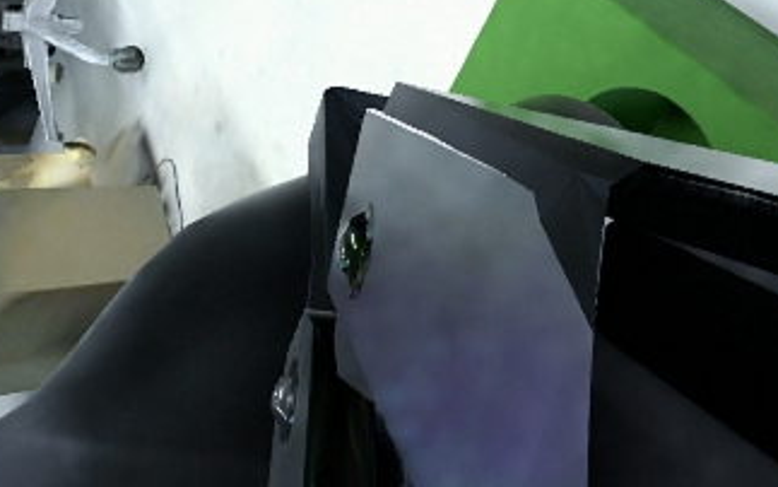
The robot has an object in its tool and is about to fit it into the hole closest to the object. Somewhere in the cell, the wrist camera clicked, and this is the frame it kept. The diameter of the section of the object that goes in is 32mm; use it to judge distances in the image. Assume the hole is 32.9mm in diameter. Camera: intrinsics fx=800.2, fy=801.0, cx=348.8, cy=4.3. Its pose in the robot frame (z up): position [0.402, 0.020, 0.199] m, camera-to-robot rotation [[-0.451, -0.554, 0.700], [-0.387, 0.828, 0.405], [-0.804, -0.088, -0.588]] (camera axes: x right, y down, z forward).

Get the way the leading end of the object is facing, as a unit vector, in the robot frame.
[0.27, -0.05, -0.96]
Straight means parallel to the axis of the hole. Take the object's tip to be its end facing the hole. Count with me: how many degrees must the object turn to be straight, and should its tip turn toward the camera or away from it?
9 degrees, toward the camera.
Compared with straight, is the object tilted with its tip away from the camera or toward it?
It's tilted with its tip away from the camera.
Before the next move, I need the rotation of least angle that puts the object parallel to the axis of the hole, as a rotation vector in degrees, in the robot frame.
[3, 16, 0]
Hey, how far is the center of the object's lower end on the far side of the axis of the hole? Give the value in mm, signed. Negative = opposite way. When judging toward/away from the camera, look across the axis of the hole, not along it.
-0.3
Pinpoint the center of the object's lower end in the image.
x=564, y=191
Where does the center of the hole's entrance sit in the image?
x=630, y=182
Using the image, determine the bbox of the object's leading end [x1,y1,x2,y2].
[479, 93, 663, 290]
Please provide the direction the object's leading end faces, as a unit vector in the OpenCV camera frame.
[0.67, -0.10, 0.74]
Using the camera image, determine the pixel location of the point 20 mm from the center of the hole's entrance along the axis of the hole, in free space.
x=554, y=188
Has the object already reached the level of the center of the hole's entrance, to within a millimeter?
No
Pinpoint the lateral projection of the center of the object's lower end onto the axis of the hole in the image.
x=561, y=187
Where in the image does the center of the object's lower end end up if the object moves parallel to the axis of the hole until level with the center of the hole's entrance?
x=632, y=186
